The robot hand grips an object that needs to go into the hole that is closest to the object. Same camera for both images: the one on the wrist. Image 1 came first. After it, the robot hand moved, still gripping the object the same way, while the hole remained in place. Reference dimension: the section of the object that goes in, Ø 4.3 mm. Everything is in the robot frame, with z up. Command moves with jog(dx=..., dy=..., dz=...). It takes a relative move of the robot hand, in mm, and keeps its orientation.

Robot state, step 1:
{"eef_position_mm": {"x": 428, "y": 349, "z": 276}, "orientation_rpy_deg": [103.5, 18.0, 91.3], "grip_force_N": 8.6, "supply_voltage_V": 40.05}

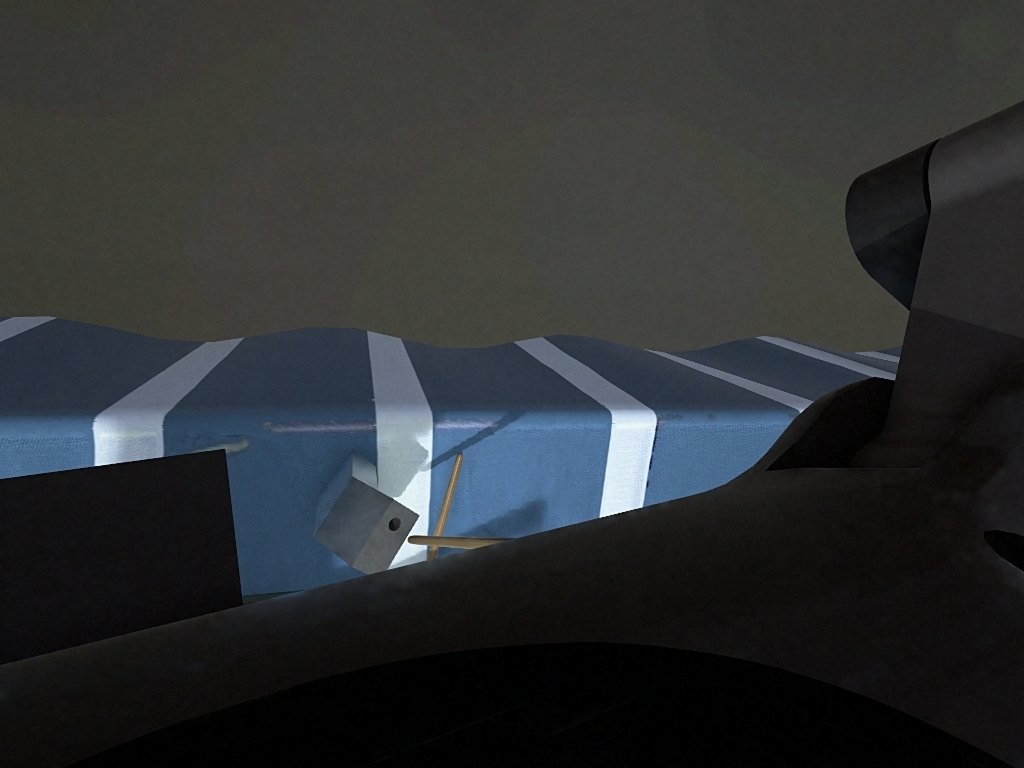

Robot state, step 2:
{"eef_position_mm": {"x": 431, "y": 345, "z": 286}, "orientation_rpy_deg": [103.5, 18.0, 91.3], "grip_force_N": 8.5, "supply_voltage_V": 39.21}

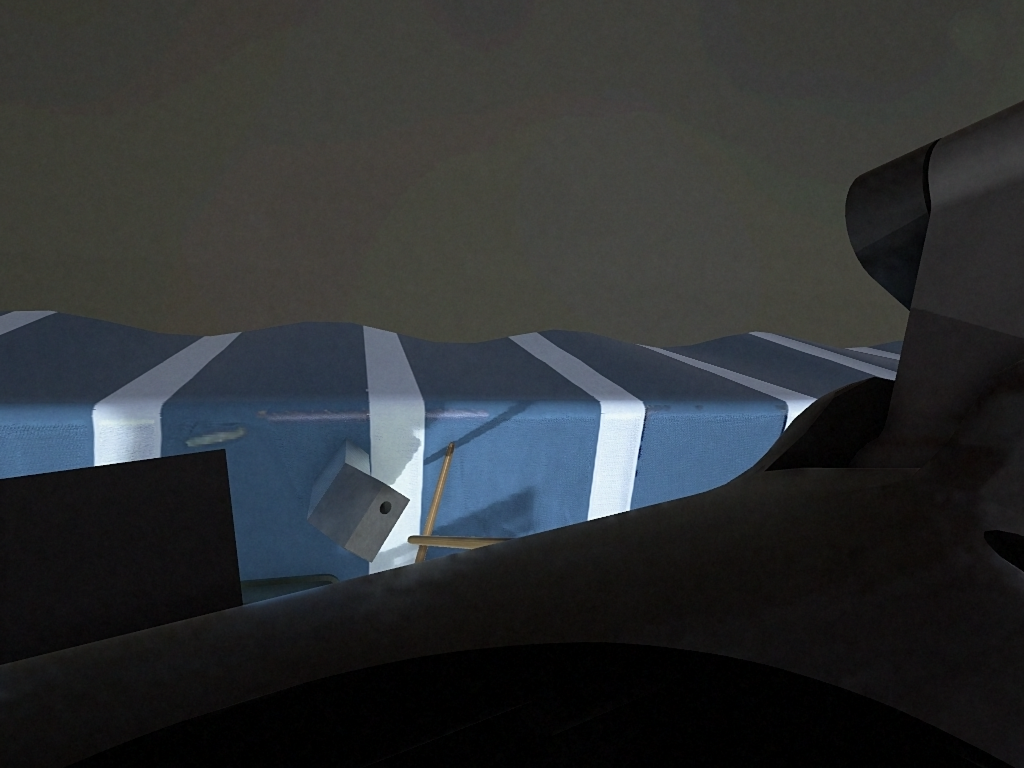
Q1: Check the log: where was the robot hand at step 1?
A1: {"x": 428, "y": 349, "z": 276}
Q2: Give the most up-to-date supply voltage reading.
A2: 39.21 V
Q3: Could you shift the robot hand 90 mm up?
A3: jog(dx=0, dy=0, dz=90)
